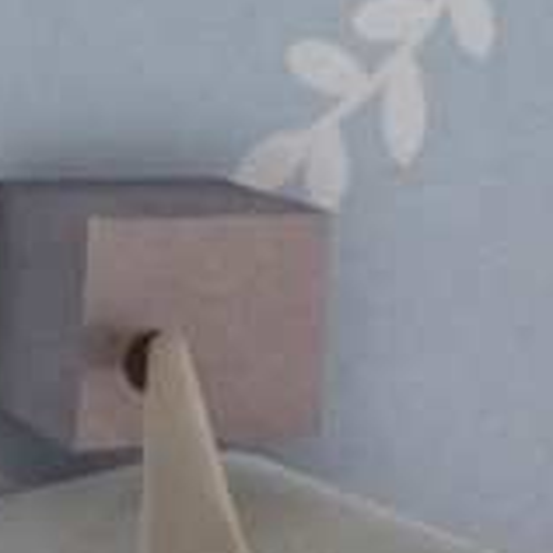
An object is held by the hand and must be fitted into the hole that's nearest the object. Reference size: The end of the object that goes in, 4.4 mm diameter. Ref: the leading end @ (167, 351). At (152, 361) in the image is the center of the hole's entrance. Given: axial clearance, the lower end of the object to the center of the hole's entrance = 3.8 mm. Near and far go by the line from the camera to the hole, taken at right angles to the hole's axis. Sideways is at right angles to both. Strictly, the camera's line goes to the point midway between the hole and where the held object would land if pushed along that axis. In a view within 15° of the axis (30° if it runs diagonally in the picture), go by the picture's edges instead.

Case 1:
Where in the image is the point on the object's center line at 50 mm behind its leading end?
(172, 399)
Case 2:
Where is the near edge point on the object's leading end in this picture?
(150, 342)
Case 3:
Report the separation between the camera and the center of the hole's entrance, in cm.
26.7 cm
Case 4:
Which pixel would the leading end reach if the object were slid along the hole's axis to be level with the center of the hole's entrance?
(153, 344)
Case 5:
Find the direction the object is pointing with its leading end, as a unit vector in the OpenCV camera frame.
[-0.08, 0.17, 0.98]
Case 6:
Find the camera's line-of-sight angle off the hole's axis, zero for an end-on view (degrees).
26°
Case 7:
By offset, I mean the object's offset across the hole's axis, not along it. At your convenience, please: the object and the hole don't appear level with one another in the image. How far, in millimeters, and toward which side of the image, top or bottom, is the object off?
Toward the top, 1.7 mm
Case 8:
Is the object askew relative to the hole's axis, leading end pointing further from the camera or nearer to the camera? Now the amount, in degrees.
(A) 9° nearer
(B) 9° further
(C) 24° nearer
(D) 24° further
D
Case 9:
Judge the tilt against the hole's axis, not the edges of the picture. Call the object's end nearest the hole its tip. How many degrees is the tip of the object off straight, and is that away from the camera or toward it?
24°, away from the camera
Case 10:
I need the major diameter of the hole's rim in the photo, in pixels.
64 px
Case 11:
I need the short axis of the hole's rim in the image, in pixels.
56 px
